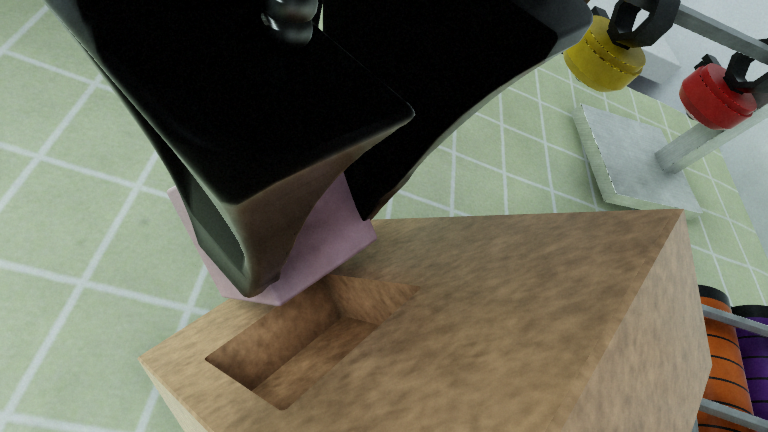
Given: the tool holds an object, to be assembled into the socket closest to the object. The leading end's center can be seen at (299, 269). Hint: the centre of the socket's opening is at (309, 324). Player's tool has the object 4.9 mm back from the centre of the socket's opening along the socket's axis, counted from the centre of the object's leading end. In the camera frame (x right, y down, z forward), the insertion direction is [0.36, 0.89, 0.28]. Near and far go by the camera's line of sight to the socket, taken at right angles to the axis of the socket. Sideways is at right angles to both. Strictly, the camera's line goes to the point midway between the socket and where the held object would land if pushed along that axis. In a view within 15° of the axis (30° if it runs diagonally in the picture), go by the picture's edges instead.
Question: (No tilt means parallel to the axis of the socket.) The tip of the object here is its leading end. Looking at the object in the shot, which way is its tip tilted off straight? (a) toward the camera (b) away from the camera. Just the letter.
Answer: a
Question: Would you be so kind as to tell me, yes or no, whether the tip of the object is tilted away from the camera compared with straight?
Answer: No
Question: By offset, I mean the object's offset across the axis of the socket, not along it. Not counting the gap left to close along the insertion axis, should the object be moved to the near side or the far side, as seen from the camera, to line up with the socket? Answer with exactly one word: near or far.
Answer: near
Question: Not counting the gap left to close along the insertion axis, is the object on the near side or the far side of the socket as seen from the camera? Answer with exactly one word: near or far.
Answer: far
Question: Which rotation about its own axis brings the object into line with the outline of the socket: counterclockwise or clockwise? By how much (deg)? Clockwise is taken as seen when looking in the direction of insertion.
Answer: Clockwise, 1 deg
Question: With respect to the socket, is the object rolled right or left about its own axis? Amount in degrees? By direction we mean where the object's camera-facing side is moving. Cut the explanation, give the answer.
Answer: Right, 1 deg
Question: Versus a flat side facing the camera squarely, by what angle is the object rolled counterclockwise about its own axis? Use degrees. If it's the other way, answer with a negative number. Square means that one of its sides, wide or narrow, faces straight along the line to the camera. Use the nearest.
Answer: 26
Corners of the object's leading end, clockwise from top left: (221, 298), (312, 243), (380, 239), (279, 308)
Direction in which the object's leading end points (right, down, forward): [0.37, 0.90, 0.22]
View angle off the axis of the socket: 65 deg
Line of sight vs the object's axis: 75 deg
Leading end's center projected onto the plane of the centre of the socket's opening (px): (306, 284)
